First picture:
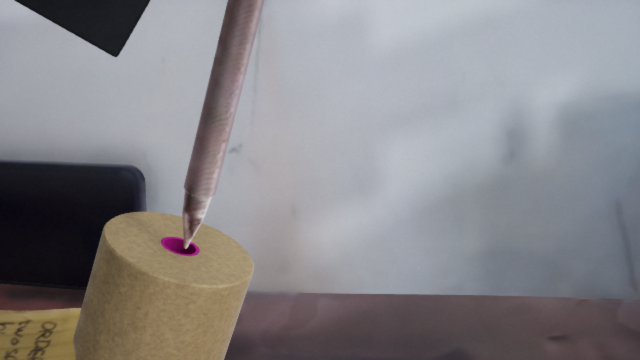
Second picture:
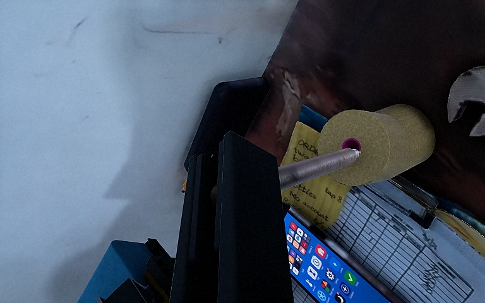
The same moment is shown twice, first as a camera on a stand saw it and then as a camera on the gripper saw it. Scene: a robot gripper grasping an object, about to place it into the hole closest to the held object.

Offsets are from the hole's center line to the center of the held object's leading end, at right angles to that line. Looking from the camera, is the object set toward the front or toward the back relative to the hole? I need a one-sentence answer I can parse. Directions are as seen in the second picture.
It is set toward the front.
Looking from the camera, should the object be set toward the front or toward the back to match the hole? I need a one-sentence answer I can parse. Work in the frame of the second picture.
It should be set toward the back.
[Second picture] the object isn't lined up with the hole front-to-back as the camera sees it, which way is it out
forward, toward the camera
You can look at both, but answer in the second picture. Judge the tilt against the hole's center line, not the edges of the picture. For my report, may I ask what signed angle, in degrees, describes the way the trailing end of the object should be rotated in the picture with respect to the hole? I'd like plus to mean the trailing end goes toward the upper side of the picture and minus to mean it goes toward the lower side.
+6°
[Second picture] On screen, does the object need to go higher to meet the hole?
Yes
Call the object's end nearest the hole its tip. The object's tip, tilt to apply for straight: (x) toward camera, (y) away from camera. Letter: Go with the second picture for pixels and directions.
x
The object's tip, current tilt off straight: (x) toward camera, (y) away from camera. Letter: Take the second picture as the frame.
y
